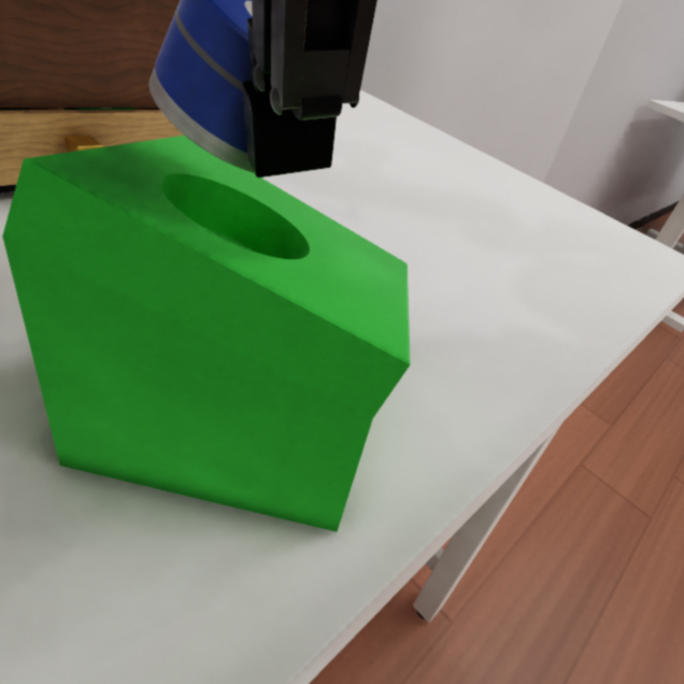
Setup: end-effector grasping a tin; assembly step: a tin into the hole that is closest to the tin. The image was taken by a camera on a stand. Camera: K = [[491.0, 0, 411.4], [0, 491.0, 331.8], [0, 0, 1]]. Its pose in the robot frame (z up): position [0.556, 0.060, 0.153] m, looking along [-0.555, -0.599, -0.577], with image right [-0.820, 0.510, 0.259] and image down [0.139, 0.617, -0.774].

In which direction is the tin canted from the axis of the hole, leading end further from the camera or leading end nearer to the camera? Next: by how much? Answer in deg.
14° further
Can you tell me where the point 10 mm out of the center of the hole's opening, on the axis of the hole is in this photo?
(255, 185)
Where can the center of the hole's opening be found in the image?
(240, 215)
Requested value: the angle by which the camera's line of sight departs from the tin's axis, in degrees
65
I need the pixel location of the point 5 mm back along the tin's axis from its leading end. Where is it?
(236, 107)
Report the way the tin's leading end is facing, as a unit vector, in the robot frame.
[0.31, -0.26, -0.92]
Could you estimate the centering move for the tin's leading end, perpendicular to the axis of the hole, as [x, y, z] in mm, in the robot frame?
[-12.0, 1.4, -4.4]
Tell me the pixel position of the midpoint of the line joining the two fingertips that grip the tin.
(260, 99)
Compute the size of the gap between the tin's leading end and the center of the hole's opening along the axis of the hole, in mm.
22.3
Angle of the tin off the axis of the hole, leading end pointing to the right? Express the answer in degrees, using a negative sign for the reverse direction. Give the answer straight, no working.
-4
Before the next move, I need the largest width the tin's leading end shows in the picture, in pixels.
168
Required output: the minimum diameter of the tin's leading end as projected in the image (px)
64
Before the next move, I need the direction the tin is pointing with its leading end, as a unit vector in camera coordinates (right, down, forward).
[-0.62, 0.59, 0.51]
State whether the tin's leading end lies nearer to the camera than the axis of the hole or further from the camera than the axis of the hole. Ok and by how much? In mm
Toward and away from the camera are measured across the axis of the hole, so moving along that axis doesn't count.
3.8 mm nearer
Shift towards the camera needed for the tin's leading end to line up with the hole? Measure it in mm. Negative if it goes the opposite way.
-3.8
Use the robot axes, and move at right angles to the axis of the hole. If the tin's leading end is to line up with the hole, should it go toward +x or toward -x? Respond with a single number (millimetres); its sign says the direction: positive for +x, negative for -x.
-12.0
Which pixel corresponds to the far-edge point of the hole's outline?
(247, 194)
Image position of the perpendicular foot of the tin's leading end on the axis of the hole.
(273, 145)
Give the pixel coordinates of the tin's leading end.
(227, 123)
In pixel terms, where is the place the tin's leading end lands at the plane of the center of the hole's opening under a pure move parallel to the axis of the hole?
(195, 199)
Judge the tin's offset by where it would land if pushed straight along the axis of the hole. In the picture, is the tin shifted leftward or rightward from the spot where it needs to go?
It's shifted leftward.
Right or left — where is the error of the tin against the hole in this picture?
Left
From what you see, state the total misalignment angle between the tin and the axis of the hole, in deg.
15
